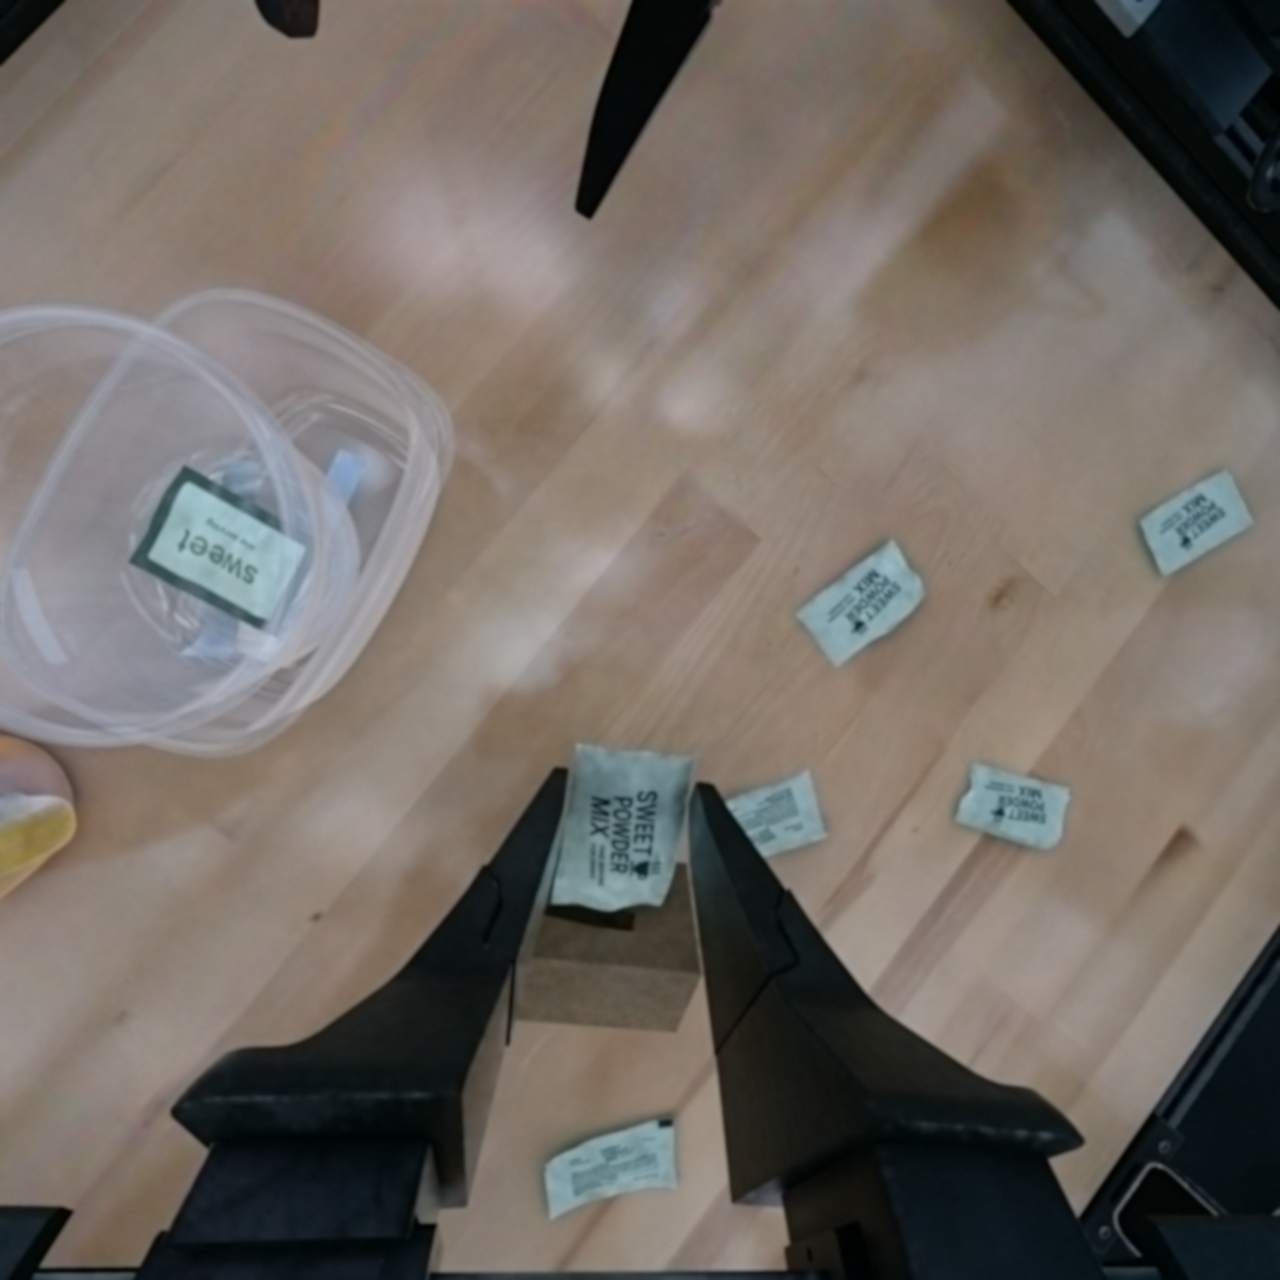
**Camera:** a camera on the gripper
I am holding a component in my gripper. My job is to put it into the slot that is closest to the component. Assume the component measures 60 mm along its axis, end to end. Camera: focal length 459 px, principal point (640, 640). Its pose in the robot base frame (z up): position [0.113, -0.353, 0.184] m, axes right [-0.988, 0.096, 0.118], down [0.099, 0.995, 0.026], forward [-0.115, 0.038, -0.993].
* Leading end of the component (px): (606, 906)
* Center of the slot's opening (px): (583, 915)
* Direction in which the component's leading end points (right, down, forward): [-0.17, 0.89, 0.41]
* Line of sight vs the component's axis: 35.4°
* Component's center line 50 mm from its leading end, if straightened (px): (638, 783)
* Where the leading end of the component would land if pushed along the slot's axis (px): (601, 926)
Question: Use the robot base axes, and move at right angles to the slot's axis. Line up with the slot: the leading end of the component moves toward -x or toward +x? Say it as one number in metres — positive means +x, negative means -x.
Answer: 0.005
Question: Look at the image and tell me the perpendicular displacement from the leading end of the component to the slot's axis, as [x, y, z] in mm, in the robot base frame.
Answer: [5.2, -2.7, -2.8]
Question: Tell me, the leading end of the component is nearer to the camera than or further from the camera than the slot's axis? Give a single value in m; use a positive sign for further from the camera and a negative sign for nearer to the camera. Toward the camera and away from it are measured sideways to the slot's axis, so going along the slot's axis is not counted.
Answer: -0.002
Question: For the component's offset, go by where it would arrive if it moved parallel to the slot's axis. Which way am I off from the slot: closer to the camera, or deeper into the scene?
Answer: Closer to the camera.
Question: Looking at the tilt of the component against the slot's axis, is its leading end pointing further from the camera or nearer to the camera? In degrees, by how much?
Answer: Nearer, 0.9°
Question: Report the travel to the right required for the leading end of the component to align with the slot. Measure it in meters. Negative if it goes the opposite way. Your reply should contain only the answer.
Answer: -0.006
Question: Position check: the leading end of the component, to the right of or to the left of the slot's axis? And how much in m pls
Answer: Right, 0.006 m
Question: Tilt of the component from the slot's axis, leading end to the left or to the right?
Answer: Right
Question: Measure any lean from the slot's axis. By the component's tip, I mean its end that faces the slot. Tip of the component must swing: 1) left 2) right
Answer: 1
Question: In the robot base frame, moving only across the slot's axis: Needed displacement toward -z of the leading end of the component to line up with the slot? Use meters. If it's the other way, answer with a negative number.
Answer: 0.003
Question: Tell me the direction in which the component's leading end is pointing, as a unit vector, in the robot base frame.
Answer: [0.21, 0.89, -0.41]
